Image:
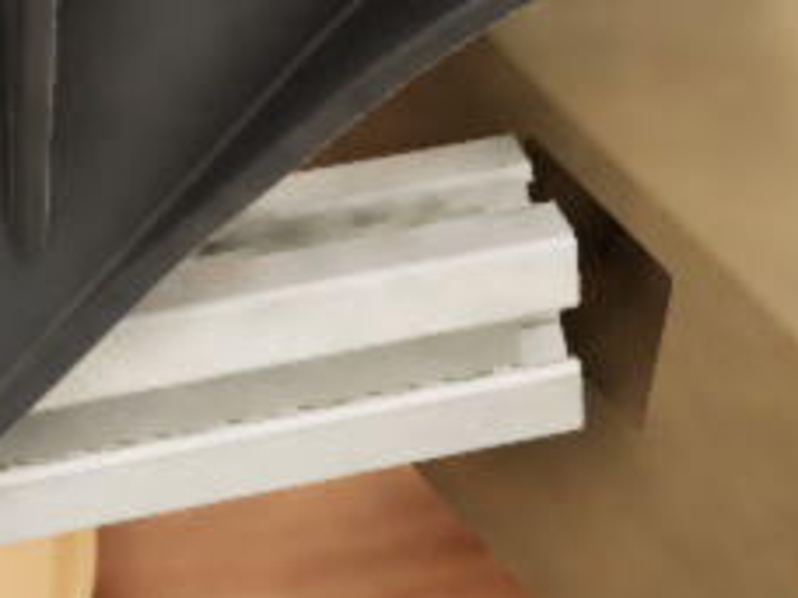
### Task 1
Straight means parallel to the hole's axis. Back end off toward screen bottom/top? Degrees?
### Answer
Toward screen top, 14.8°
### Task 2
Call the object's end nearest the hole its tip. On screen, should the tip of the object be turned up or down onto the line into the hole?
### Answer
up
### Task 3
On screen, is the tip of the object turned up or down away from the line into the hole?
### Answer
down
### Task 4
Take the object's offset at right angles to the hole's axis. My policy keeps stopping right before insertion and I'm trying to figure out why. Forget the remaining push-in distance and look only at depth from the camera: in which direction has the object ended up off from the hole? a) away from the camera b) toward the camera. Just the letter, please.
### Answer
b
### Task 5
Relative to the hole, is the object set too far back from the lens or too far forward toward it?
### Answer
Too far forward toward the lens, 4.2 mm.
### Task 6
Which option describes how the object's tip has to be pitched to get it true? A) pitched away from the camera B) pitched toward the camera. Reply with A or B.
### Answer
A
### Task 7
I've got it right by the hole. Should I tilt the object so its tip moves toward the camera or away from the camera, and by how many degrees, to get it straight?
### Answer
Tip away from the camera, 15.2°
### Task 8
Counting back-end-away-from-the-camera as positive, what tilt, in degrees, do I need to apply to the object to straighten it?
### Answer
-15.2 degrees
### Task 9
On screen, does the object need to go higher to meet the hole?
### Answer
No
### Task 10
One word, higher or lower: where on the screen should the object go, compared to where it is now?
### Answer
lower
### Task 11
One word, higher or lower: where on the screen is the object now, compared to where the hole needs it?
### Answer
higher
